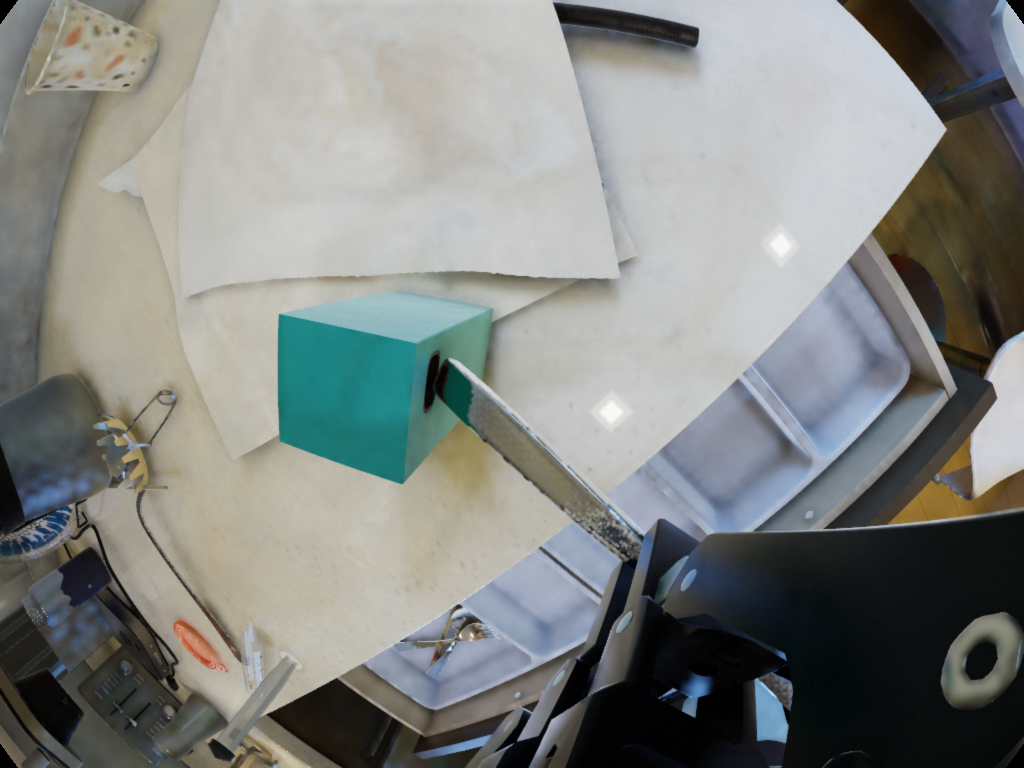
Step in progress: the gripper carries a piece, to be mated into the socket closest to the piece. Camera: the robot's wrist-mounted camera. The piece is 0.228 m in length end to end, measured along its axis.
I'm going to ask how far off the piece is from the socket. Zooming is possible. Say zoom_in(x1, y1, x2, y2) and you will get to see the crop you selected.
zoom_in(380, 290, 560, 470)
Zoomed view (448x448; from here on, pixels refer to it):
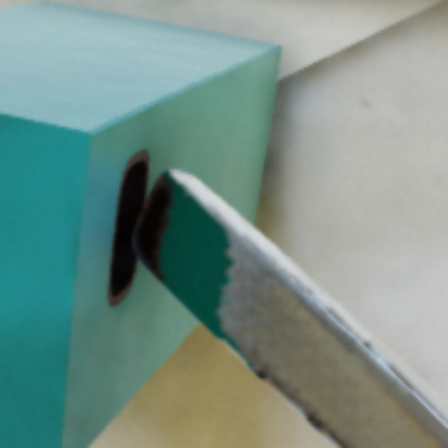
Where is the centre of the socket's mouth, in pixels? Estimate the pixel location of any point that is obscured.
[128, 228]
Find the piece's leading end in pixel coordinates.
[150, 203]
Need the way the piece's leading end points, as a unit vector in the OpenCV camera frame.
[-0.67, -0.56, 0.48]
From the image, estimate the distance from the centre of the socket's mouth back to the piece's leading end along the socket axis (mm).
2.0 mm
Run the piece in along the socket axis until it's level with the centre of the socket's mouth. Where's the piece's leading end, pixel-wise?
[137, 200]
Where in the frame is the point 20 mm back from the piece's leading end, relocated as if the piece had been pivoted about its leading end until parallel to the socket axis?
[288, 236]
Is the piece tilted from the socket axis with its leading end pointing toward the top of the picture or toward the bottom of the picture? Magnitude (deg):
up, 24°
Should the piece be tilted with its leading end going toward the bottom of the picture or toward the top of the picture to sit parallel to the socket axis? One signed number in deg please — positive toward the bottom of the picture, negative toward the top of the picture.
+24
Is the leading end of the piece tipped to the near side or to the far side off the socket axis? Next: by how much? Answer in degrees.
far side, 22°
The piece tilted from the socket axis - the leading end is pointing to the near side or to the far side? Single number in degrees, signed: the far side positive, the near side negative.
+22
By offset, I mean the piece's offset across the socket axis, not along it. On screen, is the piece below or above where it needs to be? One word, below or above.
above
